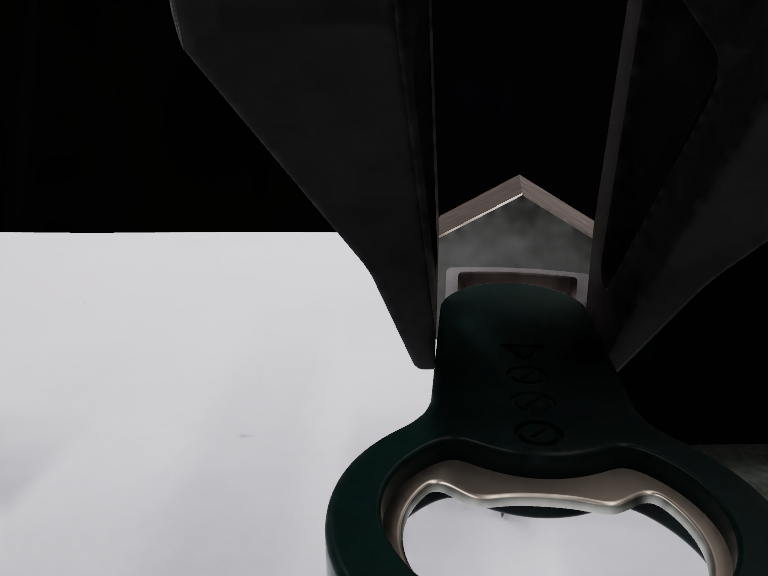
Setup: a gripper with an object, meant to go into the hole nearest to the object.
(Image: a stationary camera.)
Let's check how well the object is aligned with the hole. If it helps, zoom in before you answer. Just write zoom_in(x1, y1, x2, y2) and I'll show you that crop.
zoom_in(240, 126, 690, 576)
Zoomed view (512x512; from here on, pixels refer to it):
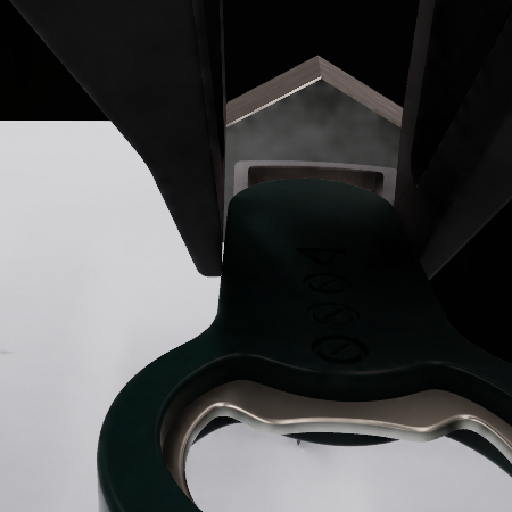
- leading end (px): (306, 201)
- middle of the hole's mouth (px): (314, 190)
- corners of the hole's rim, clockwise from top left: (248, 163), (384, 169), (380, 217), (246, 210)
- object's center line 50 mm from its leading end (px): (327, 350)
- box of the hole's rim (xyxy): [246, 163, 384, 217]
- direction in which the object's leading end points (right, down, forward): [0.11, -0.32, 0.94]
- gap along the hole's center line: 23.6 mm
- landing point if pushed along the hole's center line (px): (304, 164)
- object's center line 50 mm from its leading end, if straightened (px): (311, 335)
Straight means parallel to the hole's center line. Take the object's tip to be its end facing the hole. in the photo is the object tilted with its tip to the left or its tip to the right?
left
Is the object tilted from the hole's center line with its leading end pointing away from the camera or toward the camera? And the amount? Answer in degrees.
toward, 2°
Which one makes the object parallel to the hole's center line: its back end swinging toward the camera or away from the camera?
toward
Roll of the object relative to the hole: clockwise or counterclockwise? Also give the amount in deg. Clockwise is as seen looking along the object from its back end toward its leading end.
counterclockwise, 1°
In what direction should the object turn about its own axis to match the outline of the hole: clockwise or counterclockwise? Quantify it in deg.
clockwise, 1°
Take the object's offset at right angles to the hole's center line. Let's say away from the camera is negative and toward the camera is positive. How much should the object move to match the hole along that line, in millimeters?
-5.4 mm
